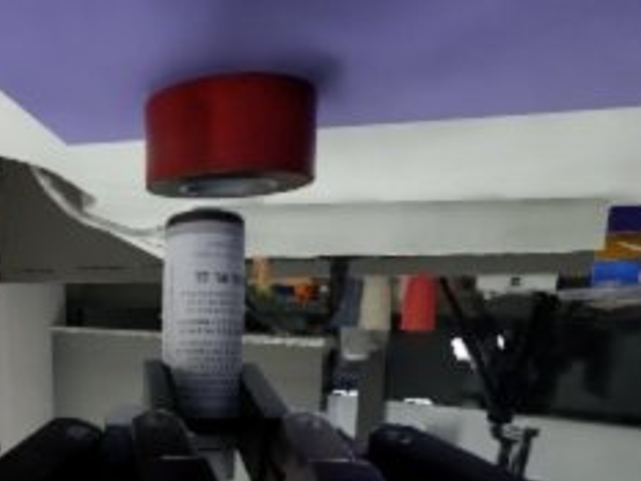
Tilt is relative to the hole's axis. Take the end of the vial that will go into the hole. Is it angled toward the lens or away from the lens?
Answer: Away from the lens

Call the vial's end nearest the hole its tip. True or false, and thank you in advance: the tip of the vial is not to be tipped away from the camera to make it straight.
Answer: True

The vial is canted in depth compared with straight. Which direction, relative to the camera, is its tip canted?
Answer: Away from the camera

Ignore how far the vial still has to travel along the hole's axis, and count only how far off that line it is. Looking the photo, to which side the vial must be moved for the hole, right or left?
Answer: Right

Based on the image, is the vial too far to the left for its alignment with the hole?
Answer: Yes

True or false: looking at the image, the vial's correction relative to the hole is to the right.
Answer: True
